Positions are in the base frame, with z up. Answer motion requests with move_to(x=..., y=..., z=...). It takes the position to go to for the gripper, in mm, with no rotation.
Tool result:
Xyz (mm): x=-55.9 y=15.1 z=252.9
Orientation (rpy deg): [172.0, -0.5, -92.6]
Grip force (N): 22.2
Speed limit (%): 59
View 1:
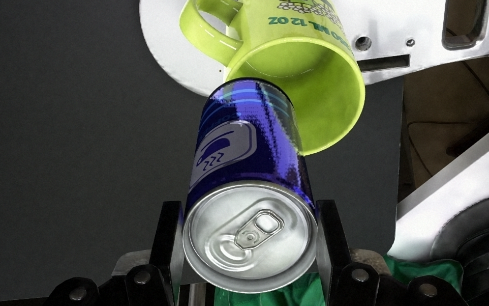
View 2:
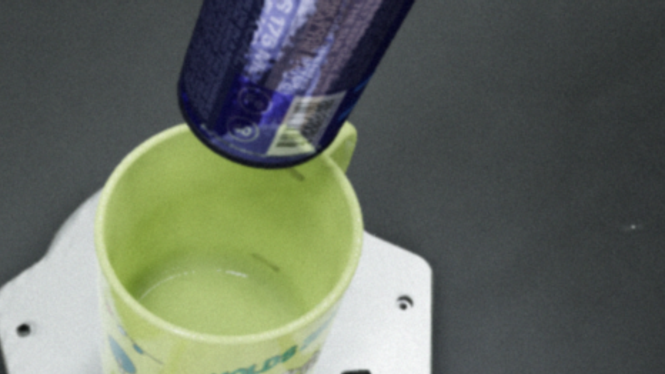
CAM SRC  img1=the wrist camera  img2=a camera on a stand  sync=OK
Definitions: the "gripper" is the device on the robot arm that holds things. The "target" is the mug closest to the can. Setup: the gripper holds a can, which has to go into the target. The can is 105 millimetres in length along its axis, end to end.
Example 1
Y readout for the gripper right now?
15.1
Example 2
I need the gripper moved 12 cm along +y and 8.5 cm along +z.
move_to(x=-55.9, y=135.1, z=337.9)
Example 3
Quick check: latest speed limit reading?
59%
